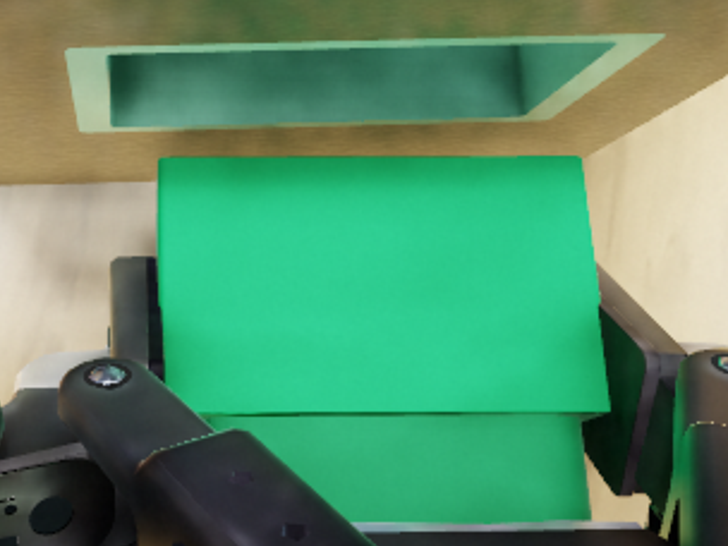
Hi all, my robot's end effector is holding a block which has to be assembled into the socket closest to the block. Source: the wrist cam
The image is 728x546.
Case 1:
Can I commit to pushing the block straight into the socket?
Not yet. Swing the block's rear end 7 degrees further from the camera, pivoting on its leading end. Shift the block 0.8 mm to the left and 26.0 mm nearer to the camera. Then slide it straight in.

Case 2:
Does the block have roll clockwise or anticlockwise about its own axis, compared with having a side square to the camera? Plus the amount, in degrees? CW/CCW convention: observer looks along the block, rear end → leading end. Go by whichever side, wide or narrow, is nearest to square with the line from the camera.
clockwise, 12 degrees
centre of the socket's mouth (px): (339, 89)
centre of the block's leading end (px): (351, 191)
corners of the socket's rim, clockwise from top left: (105, 54), (620, 41), (523, 116), (110, 127)
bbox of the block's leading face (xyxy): [155, 155, 584, 221]
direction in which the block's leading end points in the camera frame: [-0.01, -0.96, 0.28]
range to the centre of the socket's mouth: 14.7 cm
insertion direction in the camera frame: [-0.03, -0.99, 0.16]
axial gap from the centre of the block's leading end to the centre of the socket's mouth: 9.1 mm
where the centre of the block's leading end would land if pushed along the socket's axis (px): (347, 137)
